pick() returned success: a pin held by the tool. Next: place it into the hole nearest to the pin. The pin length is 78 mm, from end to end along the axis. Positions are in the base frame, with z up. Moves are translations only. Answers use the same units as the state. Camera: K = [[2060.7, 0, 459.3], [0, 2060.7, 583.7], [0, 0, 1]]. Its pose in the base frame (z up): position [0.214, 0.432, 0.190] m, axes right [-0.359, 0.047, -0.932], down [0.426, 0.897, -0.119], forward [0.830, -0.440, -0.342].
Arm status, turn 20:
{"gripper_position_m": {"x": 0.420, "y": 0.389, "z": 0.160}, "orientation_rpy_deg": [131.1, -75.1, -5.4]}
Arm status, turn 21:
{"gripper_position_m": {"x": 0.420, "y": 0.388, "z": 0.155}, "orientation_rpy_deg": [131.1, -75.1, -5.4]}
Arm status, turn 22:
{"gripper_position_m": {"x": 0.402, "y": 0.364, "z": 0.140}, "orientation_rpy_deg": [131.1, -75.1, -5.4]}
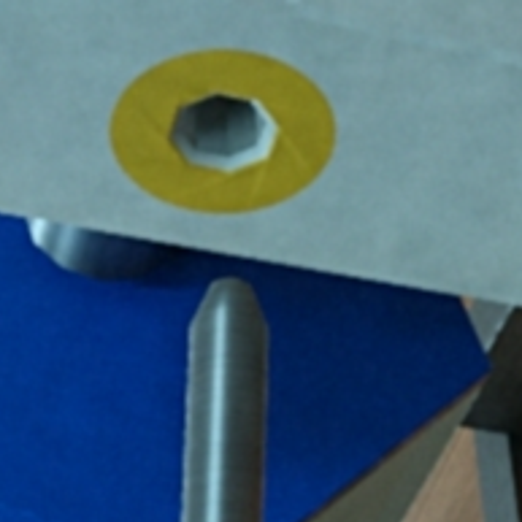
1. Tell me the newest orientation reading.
[131.1, -75.1, -5.4]
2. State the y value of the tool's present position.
0.364
